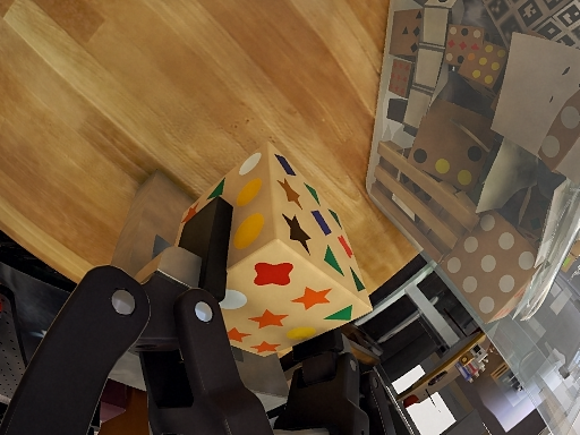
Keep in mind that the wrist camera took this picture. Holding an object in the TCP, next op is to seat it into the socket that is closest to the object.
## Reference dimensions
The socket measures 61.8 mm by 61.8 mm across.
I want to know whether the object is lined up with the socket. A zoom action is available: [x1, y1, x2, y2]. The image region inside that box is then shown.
[90, 105, 420, 435]
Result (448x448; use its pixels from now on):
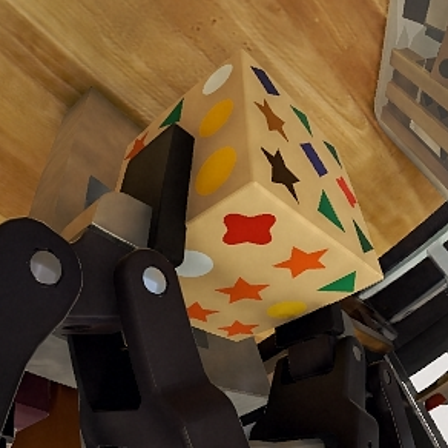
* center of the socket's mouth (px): (144, 262)
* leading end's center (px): (176, 246)
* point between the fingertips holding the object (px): (238, 195)
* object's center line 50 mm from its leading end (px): (292, 173)
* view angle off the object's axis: 49 degrees
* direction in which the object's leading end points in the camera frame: [-0.78, 0.53, 0.34]
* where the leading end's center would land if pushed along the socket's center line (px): (135, 277)

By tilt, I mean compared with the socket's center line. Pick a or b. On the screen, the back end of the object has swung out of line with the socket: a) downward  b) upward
a

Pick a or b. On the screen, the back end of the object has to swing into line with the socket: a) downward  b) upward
b

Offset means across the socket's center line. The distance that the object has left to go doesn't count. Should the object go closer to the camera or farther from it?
Farther

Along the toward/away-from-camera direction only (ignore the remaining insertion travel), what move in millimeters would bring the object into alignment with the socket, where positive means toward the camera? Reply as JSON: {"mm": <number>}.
{"mm": -11.5}

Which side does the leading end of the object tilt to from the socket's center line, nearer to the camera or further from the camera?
further

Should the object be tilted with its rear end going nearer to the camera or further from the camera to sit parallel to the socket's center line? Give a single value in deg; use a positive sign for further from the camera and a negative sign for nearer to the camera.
14
